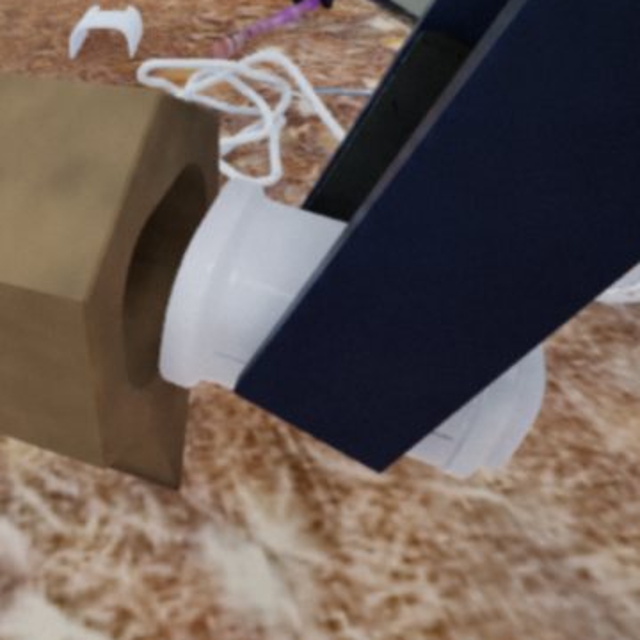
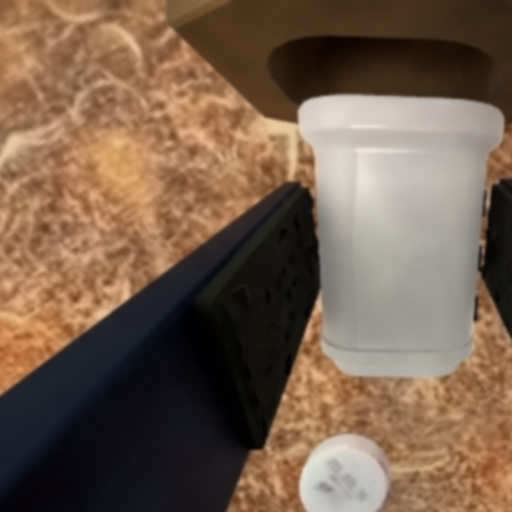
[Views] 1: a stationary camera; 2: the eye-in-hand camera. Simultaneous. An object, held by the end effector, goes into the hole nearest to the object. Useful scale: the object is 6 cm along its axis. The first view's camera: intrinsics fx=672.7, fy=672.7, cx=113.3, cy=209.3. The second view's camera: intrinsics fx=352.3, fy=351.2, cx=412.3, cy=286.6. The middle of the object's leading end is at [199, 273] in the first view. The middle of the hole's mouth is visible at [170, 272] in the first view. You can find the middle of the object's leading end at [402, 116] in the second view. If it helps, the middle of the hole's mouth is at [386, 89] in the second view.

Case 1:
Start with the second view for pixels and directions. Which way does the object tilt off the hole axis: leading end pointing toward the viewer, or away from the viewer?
Toward

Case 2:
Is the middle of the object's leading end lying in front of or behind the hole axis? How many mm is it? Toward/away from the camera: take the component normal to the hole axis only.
1.6 mm behind

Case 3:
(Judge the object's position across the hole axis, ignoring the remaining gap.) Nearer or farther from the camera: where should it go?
nearer

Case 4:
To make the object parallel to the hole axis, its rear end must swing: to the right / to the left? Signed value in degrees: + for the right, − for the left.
0
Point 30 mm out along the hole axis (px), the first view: [323, 304]
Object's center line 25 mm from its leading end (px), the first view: [322, 314]
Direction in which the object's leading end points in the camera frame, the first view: [-0.90, -0.29, 0.31]
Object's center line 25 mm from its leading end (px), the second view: [400, 228]
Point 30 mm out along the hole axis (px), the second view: [386, 228]
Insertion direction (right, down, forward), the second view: [0.01, -0.99, -0.11]
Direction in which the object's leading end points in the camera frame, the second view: [0.03, -0.97, -0.26]
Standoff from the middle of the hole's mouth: 5.0 mm
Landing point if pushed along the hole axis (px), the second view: [402, 93]
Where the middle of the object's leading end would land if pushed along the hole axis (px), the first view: [176, 269]
